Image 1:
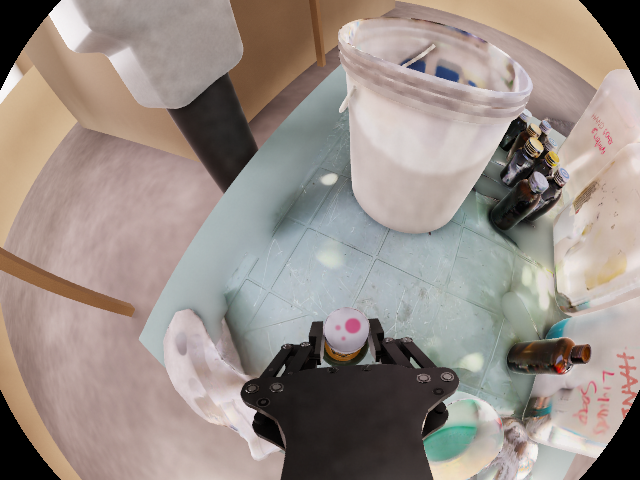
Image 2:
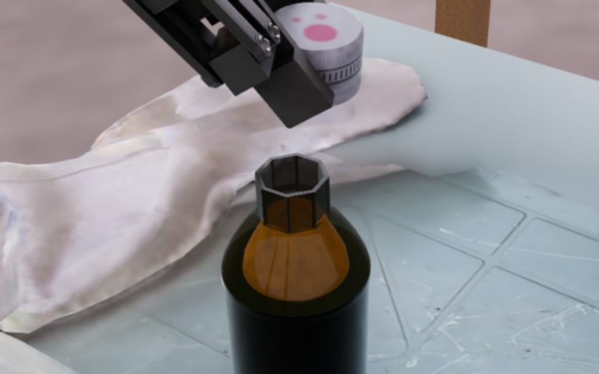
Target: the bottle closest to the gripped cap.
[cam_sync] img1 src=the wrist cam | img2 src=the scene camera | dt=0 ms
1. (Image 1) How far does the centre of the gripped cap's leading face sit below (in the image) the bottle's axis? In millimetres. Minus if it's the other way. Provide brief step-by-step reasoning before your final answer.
Leading end at (345, 332), bottle at (343, 343)
Gap along the axis ≈ 36.4 mm
Pushed straight on, it lands at (345, 334)
Its miss has a component of 9.0 px toward the top of the picture
Scale that way ≈ 1.2 px/mm
Offset = 9.0 / 1.2 = 7.5 mm
So: -7.5

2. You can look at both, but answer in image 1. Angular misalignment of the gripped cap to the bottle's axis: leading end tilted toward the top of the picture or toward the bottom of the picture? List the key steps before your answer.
Leading end at (345, 332)
10 mm back along its center line: (346, 331)
If it were straight, that would be at (346, 332)
The difference has a component of 1.1 px toward the top of the picture
At about 1.55 px/mm, that's 1.1 / 1.55 = 0.7 mm
Its back end leans asin(0.7 / 10) = 4° that way, so its leading end points toward the bottom of the picture
So: down
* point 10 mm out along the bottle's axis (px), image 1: (343, 343)
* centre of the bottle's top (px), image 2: (291, 174)
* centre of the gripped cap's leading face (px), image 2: (311, 80)
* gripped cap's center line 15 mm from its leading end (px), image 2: (313, 36)
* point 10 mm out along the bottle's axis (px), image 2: (290, 148)
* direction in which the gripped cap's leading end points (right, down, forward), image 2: [-0.04, 0.78, 0.63]
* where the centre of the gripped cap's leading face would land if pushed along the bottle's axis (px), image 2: (314, 179)

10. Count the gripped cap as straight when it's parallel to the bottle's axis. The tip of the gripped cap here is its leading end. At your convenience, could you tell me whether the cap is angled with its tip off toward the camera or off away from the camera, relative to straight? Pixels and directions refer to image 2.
Away

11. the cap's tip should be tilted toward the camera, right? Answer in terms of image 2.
yes
